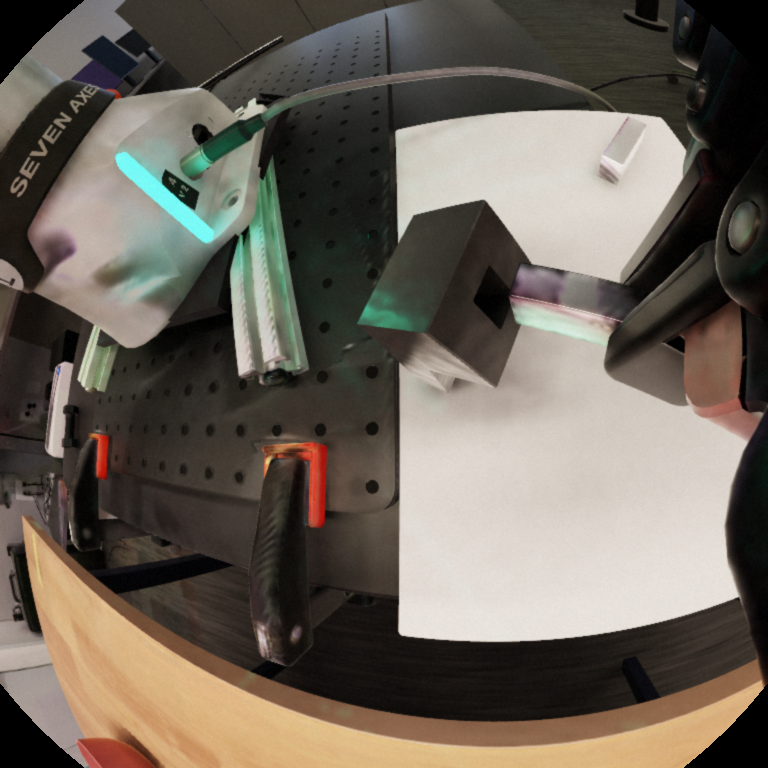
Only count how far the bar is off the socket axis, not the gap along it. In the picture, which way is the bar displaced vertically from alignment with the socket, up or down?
Up
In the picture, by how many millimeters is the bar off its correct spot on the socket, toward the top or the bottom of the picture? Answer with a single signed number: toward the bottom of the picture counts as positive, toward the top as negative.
-1.4 mm
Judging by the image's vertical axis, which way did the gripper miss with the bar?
Up
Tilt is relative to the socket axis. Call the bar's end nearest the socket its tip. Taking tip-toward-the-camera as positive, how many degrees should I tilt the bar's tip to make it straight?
-17.4 degrees
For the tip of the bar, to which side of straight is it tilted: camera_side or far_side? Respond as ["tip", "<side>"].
["tip", "camera_side"]
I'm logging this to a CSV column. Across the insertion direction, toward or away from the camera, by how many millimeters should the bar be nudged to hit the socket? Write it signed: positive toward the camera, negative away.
-3.7
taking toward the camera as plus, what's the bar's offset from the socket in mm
+3.7 mm
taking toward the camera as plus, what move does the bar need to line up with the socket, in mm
-3.7 mm
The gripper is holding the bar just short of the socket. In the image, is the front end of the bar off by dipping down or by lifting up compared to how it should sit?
up
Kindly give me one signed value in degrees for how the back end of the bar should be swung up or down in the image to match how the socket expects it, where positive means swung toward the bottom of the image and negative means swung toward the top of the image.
-7.9°
